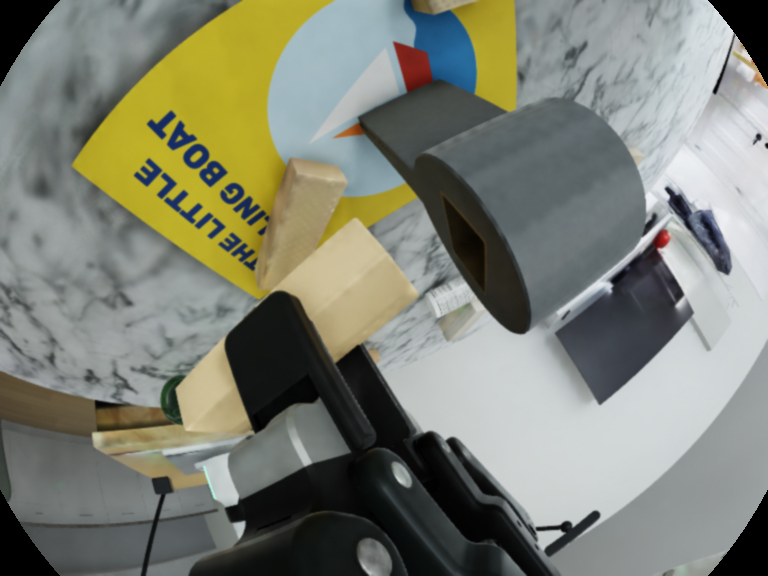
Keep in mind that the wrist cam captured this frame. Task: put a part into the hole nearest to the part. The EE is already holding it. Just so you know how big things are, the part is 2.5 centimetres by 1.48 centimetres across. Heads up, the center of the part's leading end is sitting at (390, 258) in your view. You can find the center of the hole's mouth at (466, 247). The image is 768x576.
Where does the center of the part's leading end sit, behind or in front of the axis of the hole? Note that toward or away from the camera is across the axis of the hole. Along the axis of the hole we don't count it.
in front

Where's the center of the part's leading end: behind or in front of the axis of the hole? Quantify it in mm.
in front, 5.7 mm

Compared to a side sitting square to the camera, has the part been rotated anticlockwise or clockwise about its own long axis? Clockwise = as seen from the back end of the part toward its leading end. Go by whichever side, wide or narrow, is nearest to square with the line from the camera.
anticlockwise

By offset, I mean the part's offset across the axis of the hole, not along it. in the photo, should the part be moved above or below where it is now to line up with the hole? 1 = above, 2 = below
2

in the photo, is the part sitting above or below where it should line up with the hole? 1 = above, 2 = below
1

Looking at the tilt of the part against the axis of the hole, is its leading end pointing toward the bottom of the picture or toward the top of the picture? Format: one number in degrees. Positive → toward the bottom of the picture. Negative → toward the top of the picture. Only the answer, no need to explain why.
-9.2

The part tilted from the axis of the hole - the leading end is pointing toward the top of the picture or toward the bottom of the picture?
up
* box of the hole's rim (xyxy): [441, 193, 484, 293]
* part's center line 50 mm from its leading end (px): (255, 373)
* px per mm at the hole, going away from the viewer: 0.9
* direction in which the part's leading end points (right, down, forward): [0.77, -0.64, -0.06]
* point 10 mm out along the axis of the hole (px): (435, 265)
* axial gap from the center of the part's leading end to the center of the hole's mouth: 19.6 mm
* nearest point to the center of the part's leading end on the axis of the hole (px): (405, 283)
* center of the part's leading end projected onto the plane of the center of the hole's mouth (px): (456, 220)
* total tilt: 9.2 deg
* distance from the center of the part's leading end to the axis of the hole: 9.5 mm
